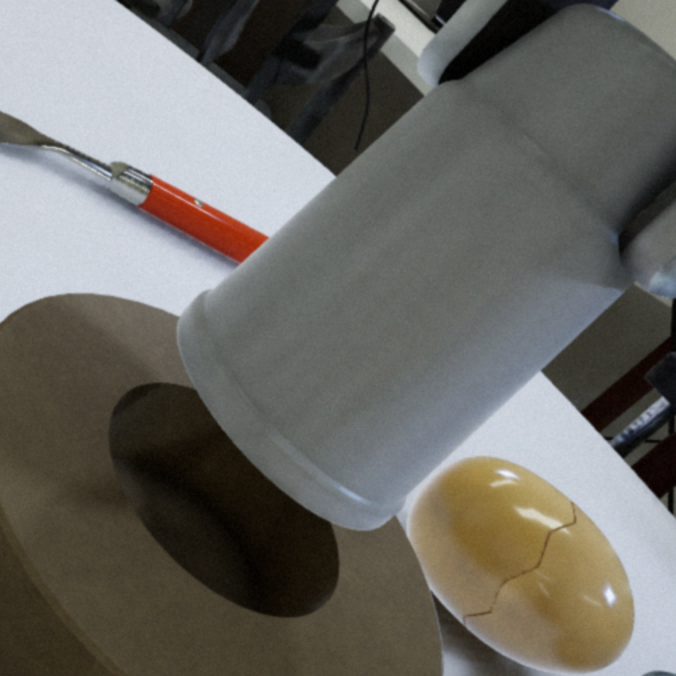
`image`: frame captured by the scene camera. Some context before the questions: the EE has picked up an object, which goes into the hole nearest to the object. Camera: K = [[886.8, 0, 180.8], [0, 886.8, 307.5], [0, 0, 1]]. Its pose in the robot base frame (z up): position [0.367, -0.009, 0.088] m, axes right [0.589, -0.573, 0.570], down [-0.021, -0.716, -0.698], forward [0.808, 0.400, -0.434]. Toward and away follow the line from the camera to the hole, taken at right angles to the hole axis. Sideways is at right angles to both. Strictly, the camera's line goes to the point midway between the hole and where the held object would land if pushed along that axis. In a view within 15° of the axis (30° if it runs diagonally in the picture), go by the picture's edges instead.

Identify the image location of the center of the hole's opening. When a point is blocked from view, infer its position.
(228, 489)
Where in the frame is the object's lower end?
(280, 414)
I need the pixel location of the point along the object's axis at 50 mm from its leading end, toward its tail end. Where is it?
(529, 185)
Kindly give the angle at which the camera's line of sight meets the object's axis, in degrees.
70°
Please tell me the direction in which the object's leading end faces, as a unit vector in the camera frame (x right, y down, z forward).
[-0.65, 0.68, 0.34]
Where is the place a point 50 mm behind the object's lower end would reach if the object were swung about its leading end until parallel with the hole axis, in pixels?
(511, 173)
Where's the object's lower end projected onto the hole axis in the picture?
(300, 415)
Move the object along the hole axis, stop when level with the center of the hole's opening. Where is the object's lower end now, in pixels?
(207, 491)
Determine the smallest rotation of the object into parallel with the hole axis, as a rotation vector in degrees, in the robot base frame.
[-1, -7, 0]
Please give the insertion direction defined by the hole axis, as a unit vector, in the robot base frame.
[0.00, 0.00, -1.00]
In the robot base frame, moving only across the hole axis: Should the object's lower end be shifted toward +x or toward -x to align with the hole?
+x
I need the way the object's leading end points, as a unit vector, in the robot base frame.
[-0.12, 0.03, -0.99]
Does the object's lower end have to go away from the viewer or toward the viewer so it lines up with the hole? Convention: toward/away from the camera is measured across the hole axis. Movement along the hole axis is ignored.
Away
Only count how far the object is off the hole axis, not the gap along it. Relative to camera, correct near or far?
Far
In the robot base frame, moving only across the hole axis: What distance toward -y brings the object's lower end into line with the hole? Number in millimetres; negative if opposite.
1
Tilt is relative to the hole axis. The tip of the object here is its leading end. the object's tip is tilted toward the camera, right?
yes
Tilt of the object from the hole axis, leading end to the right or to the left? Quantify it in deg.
Left, 3°
